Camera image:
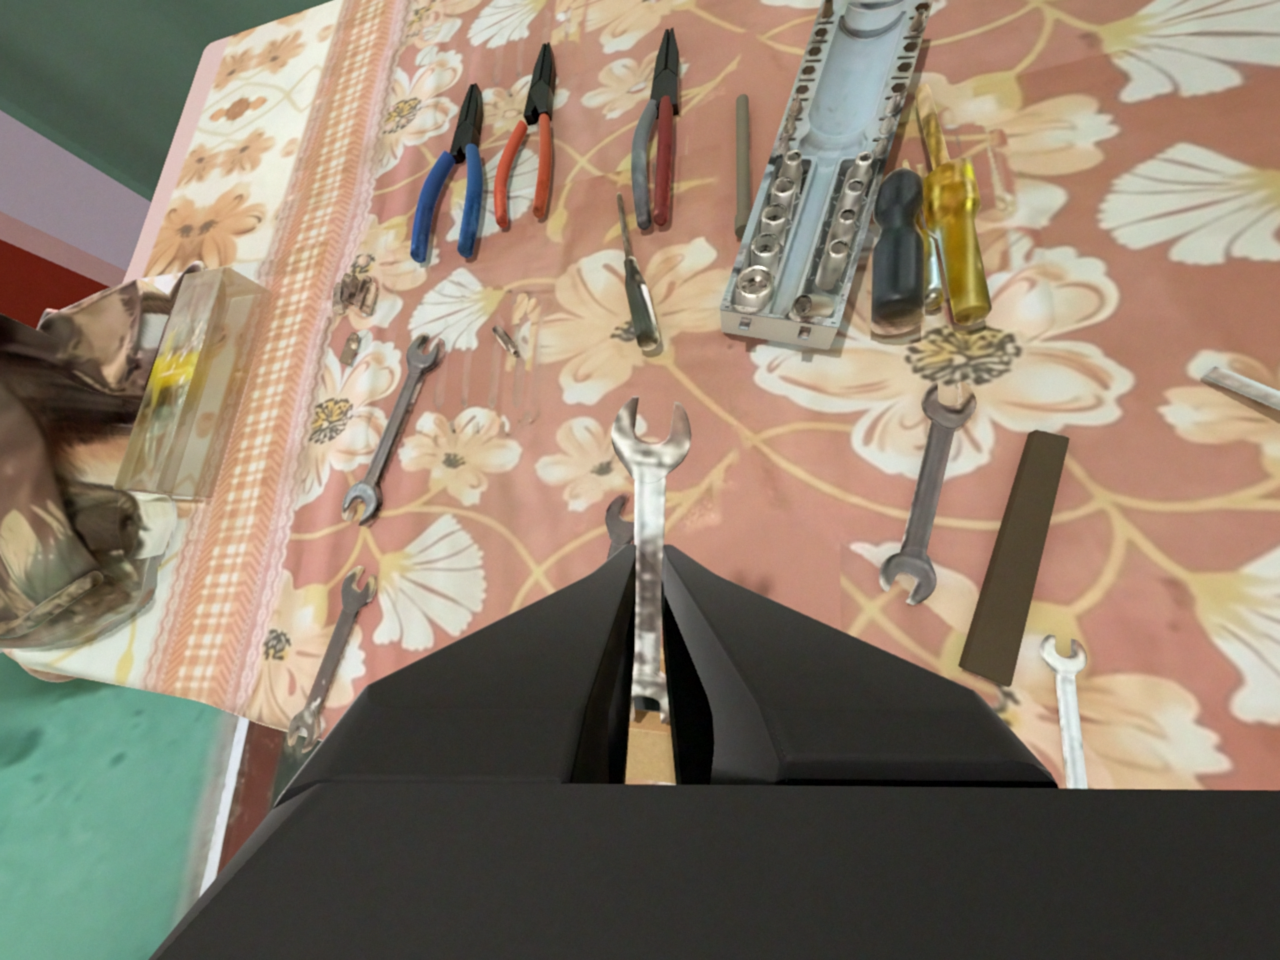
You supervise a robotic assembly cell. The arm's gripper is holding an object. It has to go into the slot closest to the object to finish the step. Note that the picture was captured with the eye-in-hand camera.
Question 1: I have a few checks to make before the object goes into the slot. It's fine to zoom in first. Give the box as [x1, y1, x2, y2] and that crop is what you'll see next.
[500, 510, 870, 880]
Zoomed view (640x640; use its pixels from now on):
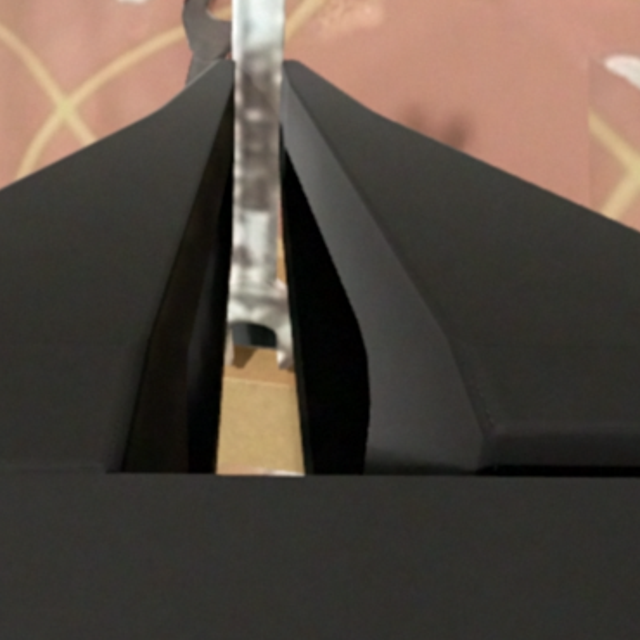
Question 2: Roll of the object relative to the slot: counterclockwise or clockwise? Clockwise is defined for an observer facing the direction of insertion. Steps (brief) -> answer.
Across its leading end, its midline runs from (216, 358) to (289, 367)
Matched to the slot, that would run from (217, 355) to (289, 370)
So it's rolled about 7° counterclockwise
Final answer: counterclockwise
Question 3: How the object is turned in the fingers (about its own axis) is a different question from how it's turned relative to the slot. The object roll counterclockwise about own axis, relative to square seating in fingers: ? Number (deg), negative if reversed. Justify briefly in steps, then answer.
Across its leading end, its midline runs from (216, 358) to (289, 367)
Square in the fingers, that would run from (216, 362) to (289, 363)
So it's rolled about 6° clockwise
Final answer: -6
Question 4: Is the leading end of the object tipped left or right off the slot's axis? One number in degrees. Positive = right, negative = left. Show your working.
Leading end at (253, 362)
50 mm back along its center line: (259, 133)
If it were straight, that would be at (230, 110)
The difference has a component of 26.7 px right
At about 6.1 px/mm, that's 26.7 / 6.1 = 4.4 mm
Its back end leans asin(4.4 / 50) = 5° that way, so its leading end points left
Final answer: -5
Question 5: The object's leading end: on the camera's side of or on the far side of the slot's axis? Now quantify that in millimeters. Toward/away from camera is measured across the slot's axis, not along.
11.7 mm to the camera's side
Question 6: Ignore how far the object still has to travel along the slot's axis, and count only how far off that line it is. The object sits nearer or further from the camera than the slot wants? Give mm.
Nearer, 11.7 mm.
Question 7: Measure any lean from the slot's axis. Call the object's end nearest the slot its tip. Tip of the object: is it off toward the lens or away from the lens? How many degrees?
Away from the lens, 9°
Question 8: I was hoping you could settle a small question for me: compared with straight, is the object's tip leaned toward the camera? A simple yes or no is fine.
No
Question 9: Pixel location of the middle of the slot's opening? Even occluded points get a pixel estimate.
(251, 331)
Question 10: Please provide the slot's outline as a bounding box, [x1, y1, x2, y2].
[189, 312, 313, 351]
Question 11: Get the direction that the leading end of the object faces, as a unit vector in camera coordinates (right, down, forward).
[-0.02, 0.94, 0.34]
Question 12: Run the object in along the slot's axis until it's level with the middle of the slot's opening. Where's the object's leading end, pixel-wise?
(254, 379)
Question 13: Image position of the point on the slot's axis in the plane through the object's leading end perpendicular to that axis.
(250, 316)
